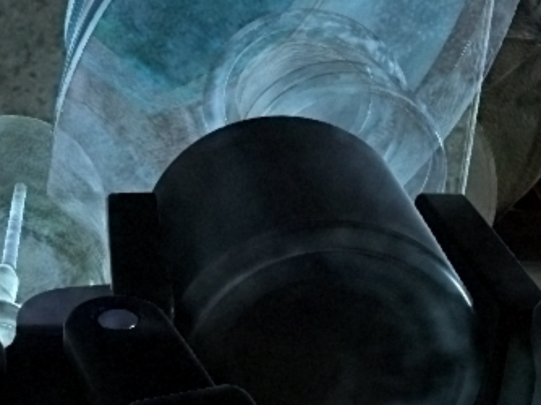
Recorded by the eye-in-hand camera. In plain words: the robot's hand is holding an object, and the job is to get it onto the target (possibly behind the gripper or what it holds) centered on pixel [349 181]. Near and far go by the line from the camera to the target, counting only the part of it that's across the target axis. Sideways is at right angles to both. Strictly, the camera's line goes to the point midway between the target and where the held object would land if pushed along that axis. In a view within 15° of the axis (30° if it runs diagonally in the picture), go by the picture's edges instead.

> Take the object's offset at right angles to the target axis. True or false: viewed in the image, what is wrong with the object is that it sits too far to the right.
False

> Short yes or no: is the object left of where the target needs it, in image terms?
Yes
